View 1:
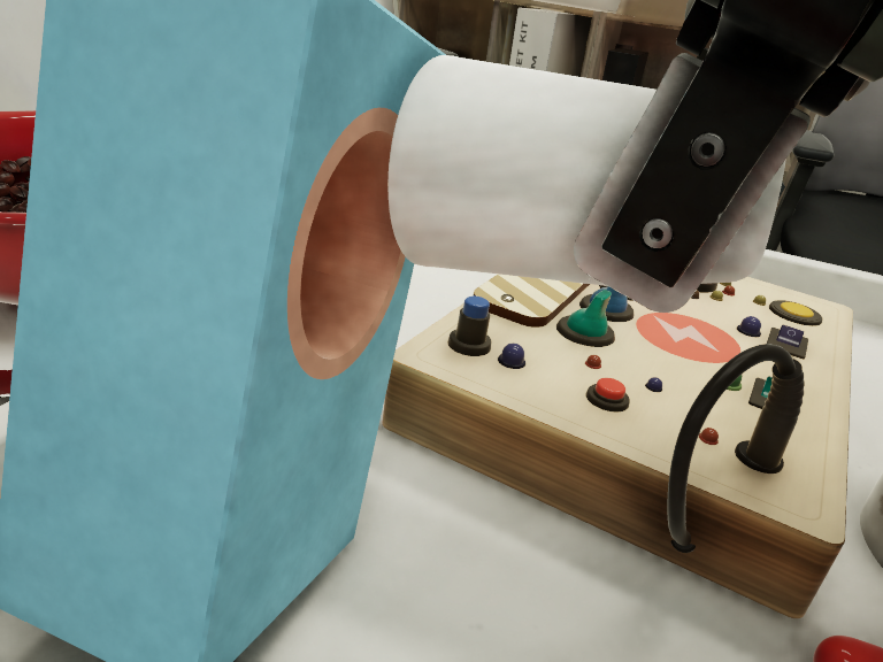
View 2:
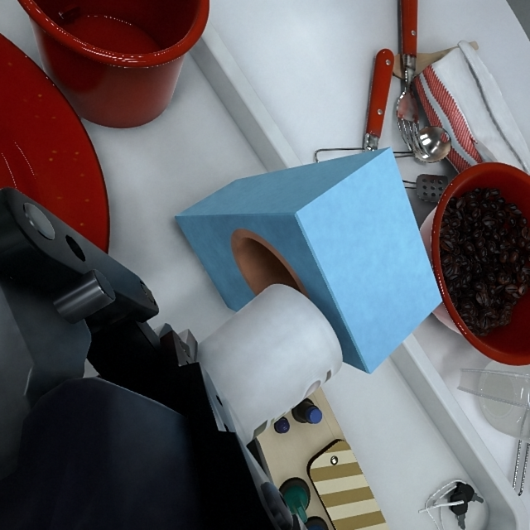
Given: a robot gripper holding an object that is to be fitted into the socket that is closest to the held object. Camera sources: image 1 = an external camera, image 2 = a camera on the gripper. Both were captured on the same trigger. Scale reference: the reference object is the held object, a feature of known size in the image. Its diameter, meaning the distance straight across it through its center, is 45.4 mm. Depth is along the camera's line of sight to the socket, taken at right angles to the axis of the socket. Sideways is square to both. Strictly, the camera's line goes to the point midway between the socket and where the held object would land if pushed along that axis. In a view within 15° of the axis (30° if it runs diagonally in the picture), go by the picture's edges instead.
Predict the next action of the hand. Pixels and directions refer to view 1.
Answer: Swing the object's rear end 4° toward the bottom of the picture and 5° away from the viewer, pivoting on its leading end. Shift the object 21.3 mm toward the bottom of the picture and 15.5 mm toward the viewer. Then push it straight in.
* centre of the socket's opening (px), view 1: x=361, y=248
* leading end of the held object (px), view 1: x=435, y=164
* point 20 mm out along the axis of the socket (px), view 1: x=450, y=273
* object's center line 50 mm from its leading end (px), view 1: x=664, y=195
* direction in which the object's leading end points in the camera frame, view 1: [-0.91, -0.21, 0.35]
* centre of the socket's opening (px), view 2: x=269, y=282
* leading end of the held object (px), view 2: x=300, y=329
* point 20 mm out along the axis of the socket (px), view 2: x=236, y=307
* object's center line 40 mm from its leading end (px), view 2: x=226, y=389
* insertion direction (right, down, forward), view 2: [0.75, -0.55, 0.38]
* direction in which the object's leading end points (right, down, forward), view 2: [0.74, -0.48, 0.48]
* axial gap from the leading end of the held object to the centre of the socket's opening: 6.2 mm
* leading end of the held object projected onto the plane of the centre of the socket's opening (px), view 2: x=310, y=320
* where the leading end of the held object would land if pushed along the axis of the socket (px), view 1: x=409, y=158

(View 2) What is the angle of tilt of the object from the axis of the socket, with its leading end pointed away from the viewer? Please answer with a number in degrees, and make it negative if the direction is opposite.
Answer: +7

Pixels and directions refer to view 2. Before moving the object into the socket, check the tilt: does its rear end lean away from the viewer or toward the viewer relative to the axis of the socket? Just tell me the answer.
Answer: toward

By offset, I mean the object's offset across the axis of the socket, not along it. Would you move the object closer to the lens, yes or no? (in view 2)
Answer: No

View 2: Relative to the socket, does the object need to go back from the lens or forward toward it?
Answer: Back from the lens, 9.3 mm.
